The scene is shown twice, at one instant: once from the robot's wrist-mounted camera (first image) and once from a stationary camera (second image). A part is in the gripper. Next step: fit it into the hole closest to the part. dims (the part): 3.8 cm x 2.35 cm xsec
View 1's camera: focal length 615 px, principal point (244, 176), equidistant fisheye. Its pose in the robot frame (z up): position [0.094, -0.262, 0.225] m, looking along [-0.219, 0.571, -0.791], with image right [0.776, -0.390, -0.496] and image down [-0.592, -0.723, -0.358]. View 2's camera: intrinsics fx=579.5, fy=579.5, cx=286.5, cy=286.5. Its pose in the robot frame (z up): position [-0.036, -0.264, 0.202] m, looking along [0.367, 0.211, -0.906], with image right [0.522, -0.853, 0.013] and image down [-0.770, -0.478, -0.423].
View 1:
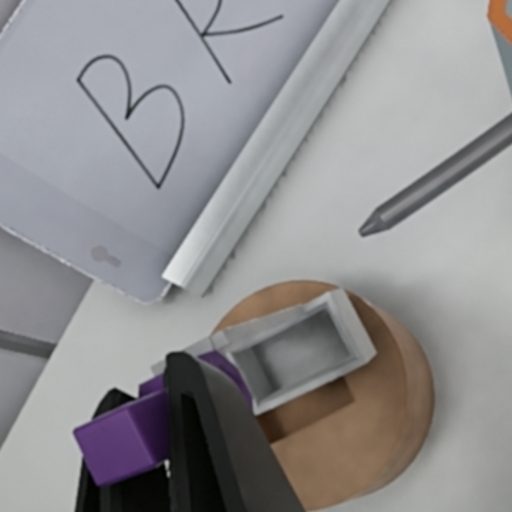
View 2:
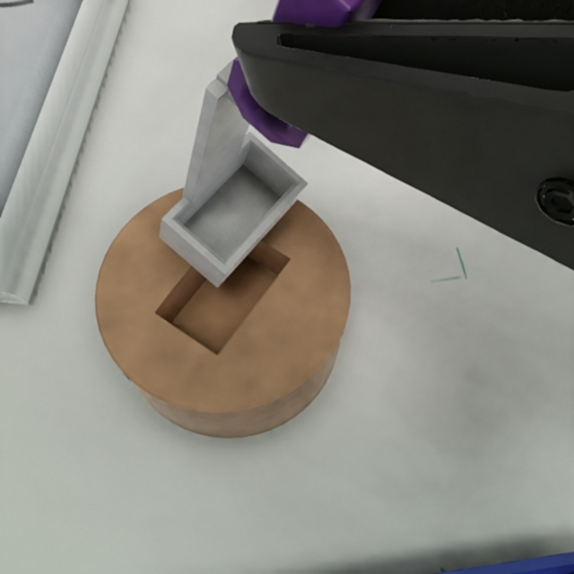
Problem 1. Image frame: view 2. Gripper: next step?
Tilt the part's tail end 11° left and 14° to the far side, pivoting on its leading end. Turn it 3° counterclockwise, as seen from its tail end. Move the part 5.1 mm left and 17.1 mm to the near side. Then guide it straight in.

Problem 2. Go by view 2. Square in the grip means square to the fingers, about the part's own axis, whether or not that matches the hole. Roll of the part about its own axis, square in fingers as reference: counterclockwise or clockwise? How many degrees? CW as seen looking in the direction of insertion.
Clockwise, 5°

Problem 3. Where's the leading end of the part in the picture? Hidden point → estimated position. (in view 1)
(307, 347)

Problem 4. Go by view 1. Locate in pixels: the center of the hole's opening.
(290, 395)

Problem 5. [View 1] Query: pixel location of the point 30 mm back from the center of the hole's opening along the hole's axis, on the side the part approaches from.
(244, 389)

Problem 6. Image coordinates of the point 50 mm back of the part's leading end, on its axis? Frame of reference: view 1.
(246, 380)

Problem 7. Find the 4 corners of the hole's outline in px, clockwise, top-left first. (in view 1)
(230, 388), (324, 335), (355, 401), (256, 452)

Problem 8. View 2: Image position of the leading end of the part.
(229, 219)

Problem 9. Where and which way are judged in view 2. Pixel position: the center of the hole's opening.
(223, 284)

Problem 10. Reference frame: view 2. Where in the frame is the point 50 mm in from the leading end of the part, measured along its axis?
(263, 145)

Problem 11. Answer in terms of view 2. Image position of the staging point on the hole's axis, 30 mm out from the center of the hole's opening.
(213, 236)

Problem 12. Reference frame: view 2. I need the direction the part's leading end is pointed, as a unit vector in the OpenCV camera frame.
[-0.25, 0.23, 0.94]

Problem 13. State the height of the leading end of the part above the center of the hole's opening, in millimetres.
9.6 mm

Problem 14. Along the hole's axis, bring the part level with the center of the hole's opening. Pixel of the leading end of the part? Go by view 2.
(231, 235)

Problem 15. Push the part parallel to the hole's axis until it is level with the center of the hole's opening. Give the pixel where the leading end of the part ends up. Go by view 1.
(319, 350)
